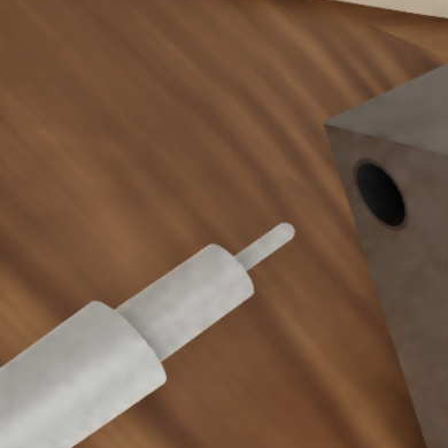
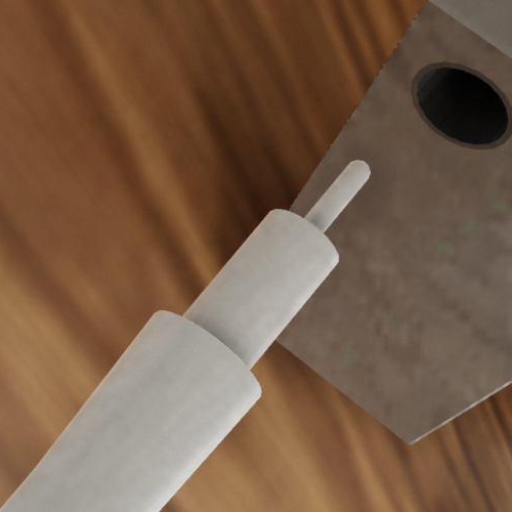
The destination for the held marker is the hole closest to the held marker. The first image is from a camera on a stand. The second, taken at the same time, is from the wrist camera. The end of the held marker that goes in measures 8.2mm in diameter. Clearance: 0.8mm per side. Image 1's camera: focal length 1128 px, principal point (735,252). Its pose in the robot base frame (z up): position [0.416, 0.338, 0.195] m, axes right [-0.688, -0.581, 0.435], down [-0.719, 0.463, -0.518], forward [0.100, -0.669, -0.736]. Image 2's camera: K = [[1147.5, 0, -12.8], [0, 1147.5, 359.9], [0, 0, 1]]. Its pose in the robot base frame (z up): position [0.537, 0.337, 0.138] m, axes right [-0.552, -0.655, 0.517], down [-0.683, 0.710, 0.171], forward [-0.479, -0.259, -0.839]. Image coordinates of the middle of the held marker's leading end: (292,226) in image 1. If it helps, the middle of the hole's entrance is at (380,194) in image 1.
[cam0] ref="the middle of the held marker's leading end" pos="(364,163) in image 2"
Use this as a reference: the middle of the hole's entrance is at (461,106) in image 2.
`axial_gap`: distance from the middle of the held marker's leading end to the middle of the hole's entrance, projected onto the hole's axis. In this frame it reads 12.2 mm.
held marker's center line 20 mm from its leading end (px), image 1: (165,316)
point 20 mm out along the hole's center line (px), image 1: (258,261)
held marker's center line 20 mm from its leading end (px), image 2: (240,313)
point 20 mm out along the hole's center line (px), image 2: (348,241)
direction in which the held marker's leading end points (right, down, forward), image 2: [0.65, -0.75, 0.13]
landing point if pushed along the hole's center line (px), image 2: (432,84)
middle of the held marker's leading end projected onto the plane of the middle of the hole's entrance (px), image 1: (364,188)

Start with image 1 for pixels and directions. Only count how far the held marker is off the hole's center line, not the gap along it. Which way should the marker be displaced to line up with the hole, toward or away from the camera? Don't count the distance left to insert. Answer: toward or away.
toward

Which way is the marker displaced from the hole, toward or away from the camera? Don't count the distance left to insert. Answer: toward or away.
away

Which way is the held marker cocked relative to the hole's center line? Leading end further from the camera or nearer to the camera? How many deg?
nearer, 2.9 degrees

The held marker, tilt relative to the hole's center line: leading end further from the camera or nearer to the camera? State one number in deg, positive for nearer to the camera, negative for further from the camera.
2.9

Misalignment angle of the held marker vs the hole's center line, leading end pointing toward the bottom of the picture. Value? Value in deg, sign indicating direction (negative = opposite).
-6.9

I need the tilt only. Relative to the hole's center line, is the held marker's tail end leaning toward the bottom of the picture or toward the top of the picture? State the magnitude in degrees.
down, 6.9 degrees
